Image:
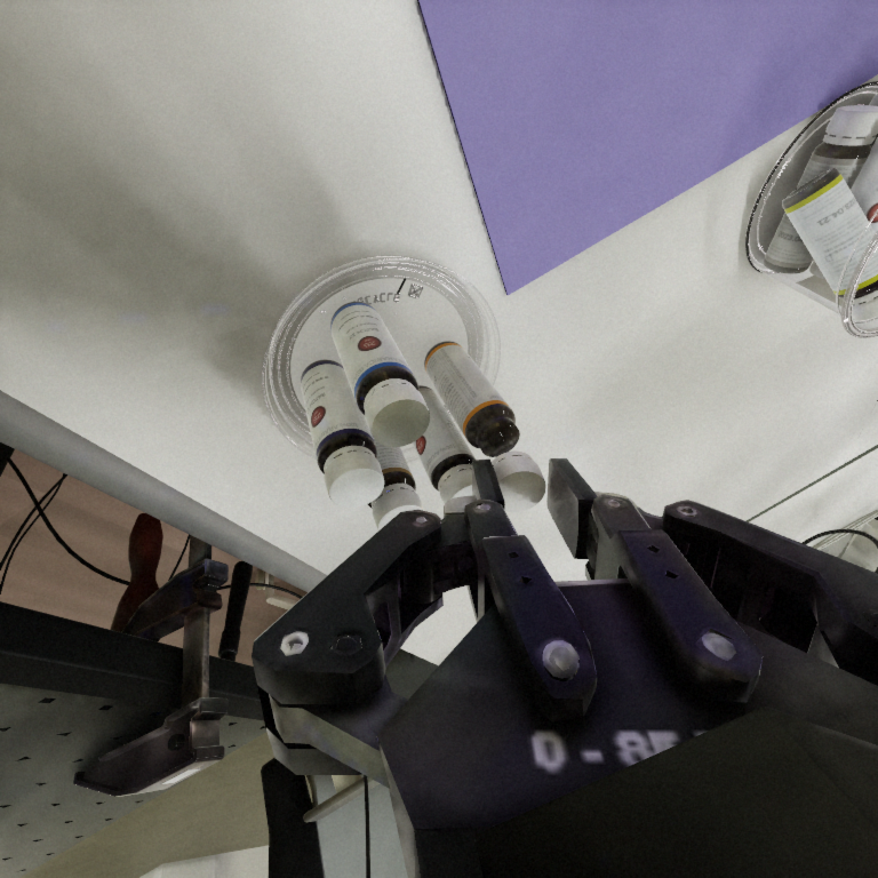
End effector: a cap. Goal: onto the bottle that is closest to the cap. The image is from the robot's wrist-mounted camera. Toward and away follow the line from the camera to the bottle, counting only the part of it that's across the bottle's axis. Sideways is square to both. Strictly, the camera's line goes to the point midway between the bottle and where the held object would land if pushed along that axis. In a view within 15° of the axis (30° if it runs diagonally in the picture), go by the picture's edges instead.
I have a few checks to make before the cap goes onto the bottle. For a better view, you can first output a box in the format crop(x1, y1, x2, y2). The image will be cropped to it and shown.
crop(440, 390, 570, 520)
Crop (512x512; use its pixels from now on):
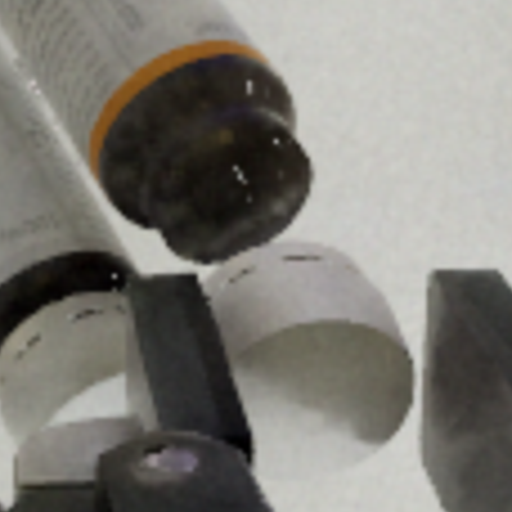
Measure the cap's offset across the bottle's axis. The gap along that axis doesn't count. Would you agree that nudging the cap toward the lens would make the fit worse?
No
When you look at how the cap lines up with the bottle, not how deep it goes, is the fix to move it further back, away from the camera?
No
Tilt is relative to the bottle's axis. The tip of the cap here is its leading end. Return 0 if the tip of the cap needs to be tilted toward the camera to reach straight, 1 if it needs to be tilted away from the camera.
0
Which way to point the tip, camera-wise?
Toward the camera.
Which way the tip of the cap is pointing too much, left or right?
It points too much to the right.
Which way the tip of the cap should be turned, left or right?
It should be turned to the left.
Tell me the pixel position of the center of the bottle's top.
(238, 202)
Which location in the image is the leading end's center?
(278, 319)
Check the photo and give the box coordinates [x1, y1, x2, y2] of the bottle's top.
[161, 136, 312, 264]
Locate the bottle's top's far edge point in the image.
(266, 245)
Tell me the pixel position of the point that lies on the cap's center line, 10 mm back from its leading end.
(302, 381)
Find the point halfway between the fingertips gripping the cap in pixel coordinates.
(300, 358)
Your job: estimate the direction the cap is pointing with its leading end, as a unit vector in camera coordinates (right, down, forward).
[-0.11, -0.56, 0.82]
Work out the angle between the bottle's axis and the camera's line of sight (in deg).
51°
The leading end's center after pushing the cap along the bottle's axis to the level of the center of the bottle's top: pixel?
(218, 230)
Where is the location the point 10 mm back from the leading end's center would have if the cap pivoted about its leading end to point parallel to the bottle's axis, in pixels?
(324, 387)
